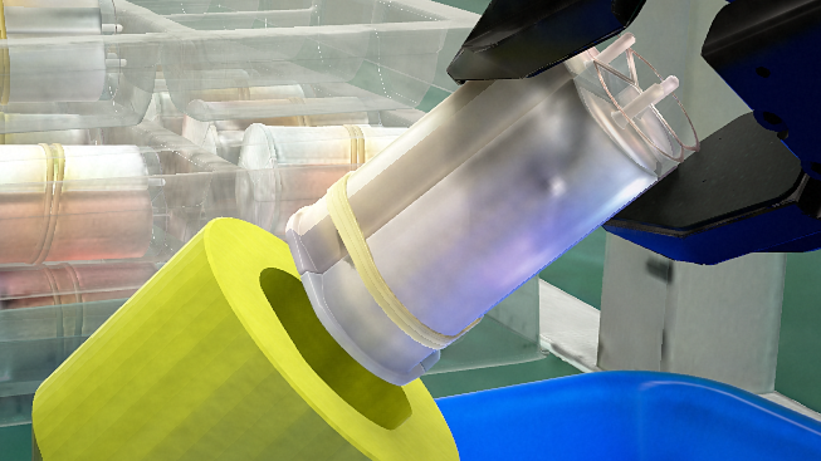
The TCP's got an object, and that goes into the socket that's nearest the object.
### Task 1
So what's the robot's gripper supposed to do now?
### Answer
Swing the object's rear end 4° up in the image and 10° away from the camera, pivoting on its leading end. Move the object 0.39 cm down in the image and 0.11 cm away from the camera. Then guide it straight in.

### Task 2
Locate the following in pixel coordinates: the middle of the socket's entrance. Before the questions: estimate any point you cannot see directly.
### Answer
[337, 349]

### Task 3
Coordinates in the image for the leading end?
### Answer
[360, 298]

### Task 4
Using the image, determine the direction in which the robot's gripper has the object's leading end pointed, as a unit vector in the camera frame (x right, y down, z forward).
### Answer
[-0.71, 0.57, 0.40]

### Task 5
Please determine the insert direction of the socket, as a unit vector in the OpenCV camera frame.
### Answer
[-0.71, 0.67, 0.23]

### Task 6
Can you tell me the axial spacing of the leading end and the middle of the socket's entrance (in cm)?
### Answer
1.00 cm

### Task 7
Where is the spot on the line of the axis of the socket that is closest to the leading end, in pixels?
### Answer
[376, 313]

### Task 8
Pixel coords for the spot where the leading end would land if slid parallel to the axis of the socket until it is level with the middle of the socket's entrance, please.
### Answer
[321, 334]

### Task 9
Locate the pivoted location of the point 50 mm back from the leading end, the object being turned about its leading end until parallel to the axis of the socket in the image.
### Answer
[565, 108]
